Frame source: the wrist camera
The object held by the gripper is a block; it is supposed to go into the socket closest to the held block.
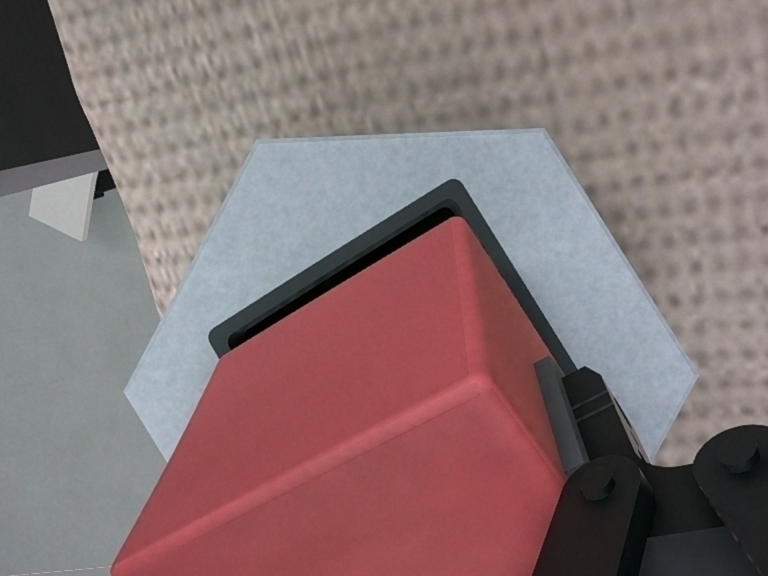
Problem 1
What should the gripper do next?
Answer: Swing the block's rear end 24° toward the top of the picture, pivoting on its leading end. Then push it straight in.

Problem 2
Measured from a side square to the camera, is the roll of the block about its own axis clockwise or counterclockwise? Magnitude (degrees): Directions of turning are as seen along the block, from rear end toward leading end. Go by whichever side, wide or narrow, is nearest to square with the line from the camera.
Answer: Counterclockwise, 33°

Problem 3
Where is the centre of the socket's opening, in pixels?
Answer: [407, 383]

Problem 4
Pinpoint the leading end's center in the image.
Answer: [411, 397]

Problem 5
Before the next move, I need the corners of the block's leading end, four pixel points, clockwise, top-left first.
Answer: [213, 358], [459, 210], [604, 434], [372, 547]

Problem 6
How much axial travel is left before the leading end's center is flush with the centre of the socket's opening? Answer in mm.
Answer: Hard to tell when looking along the axis: probably 7 to 29 mm. A look from the side would help.

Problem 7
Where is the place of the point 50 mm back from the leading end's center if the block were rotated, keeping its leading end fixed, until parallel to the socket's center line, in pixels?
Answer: [413, 438]

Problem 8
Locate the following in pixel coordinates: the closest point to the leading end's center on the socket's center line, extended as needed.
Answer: [408, 394]

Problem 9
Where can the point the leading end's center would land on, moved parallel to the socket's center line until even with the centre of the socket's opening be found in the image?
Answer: [410, 385]

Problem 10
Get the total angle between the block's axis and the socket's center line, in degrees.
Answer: 24°
